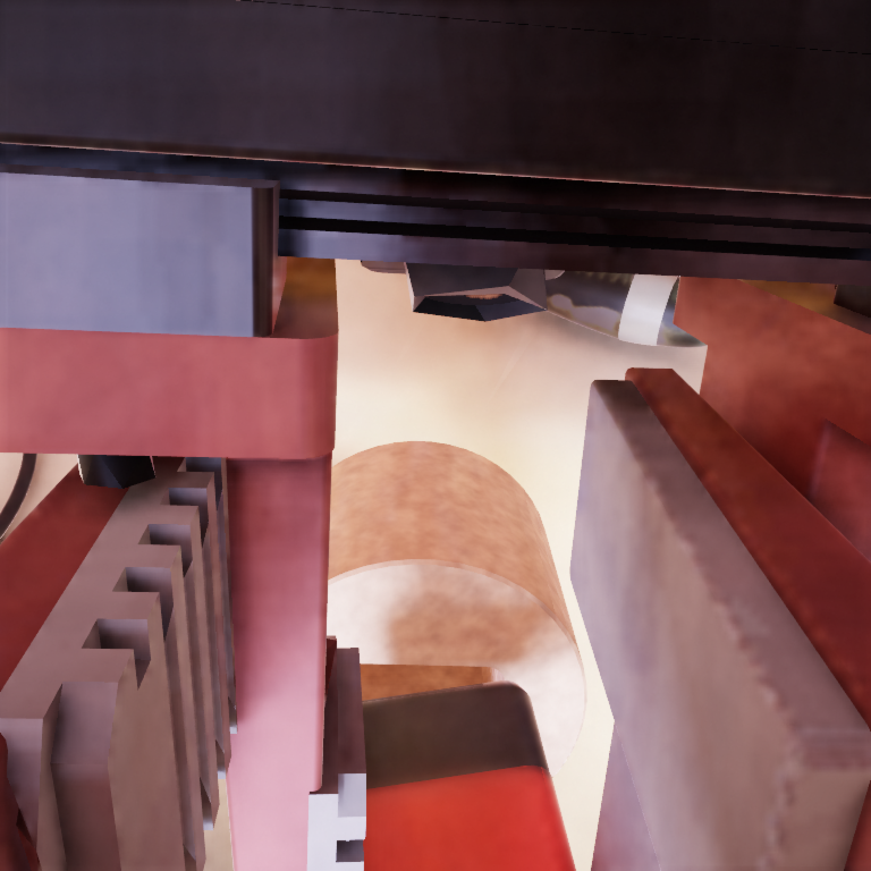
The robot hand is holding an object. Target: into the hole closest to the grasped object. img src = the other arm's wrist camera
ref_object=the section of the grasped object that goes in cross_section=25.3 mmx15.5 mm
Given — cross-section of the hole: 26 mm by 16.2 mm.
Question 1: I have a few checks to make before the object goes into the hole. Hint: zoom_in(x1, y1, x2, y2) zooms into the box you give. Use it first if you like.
zoom_in(160, 371, 660, 871)
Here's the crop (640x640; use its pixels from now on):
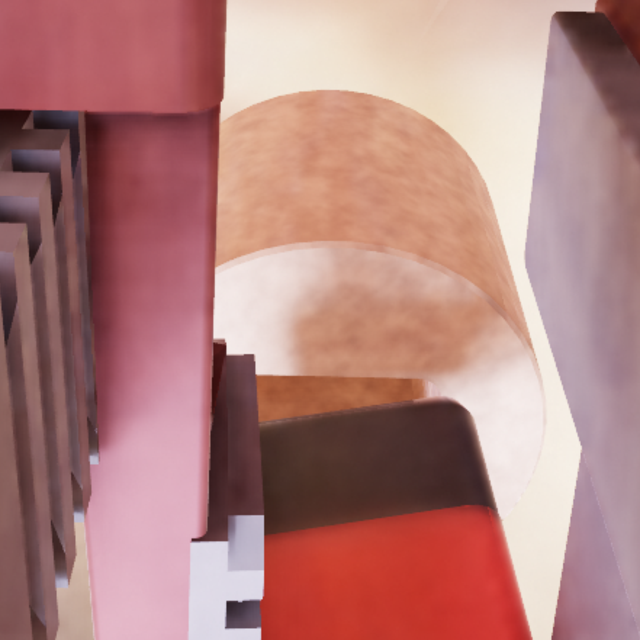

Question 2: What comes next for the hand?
Tilt the object's tail end 4° left and 5° toward the camera, pivoting on its leading end. Twist it 9° clockwise, as seen from its tail end. Shift the object 2.4 mm left and 9.2 mm away from the camera. Then guide it straight in.
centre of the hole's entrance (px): (329, 433)
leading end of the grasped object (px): (352, 453)
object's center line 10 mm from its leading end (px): (362, 531)
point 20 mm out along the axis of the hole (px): (330, 564)
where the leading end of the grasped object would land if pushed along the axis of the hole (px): (349, 368)
